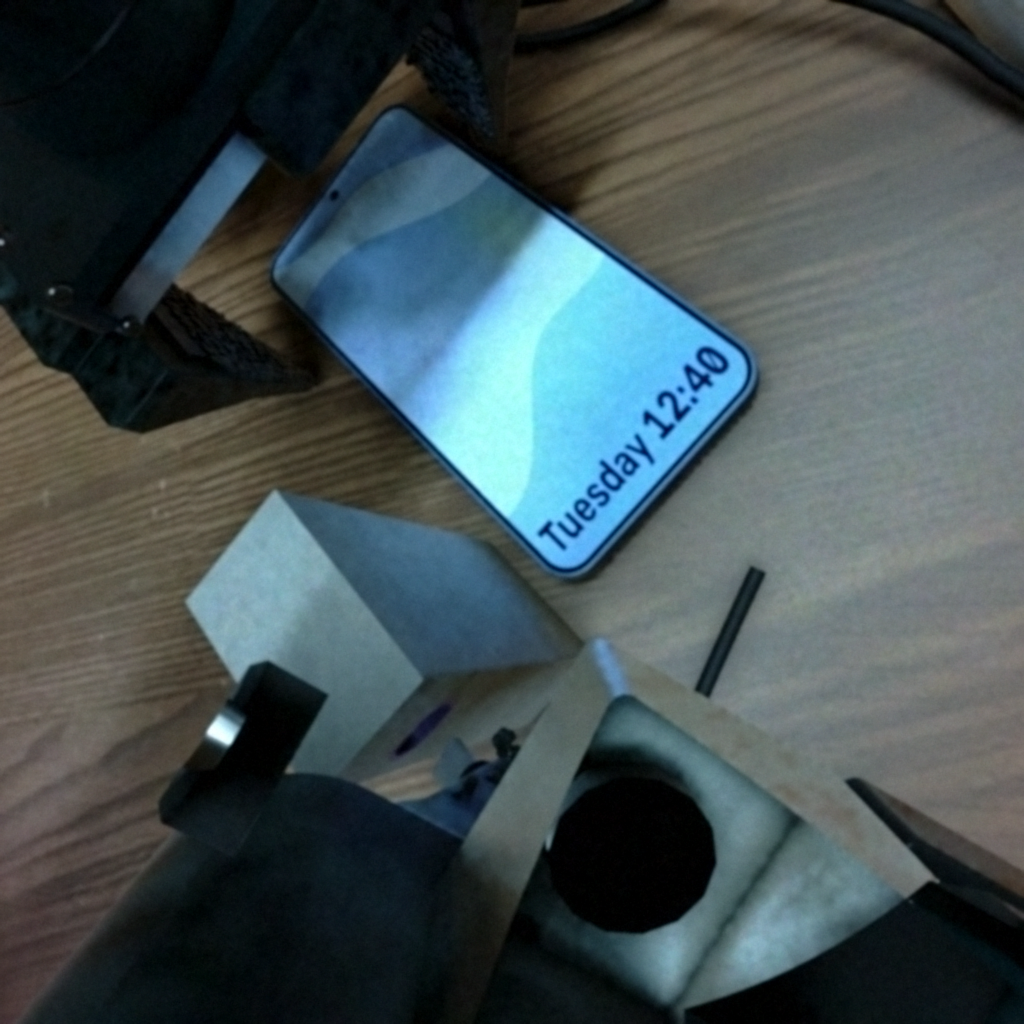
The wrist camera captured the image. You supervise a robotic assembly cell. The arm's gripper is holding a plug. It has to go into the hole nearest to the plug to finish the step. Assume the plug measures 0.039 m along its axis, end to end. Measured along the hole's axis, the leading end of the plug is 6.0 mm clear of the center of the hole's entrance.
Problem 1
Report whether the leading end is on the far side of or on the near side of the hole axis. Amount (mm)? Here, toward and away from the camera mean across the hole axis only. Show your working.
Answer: Leading end at (445, 756), hole at (423, 730)
Gap along the axis ≈ 6.0 mm
Pushed straight in, it lands at (425, 729)
Its miss has a component of 0.5 px to the far side
Scale that way ≈ 1.44 px/mm
Offset = 0.5 / 1.44 = 0.3 mm
Answer: far side, 0.3 mm

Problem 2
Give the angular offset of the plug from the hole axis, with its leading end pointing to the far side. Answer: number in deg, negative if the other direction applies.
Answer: 25

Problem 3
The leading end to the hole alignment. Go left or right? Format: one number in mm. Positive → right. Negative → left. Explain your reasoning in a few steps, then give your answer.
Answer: Leading end at (445, 756), hole at (423, 730)
Gap along the axis ≈ 6.0 mm
Pushed straight in, it lands at (425, 729)
Its miss has a component of 1.9 px right
Scale that way ≈ 5.88 px/mm
Offset = 1.9 / 5.88 = 0.3 mm
Answer: -0.3

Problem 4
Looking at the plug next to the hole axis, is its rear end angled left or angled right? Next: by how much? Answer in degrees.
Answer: left, 1°

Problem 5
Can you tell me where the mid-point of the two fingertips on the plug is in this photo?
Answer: (500, 838)

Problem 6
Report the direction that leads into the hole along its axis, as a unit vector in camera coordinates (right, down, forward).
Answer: [-0.64, -0.66, 0.39]

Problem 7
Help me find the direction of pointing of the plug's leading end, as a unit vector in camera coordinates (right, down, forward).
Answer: [-0.55, -0.41, 0.73]
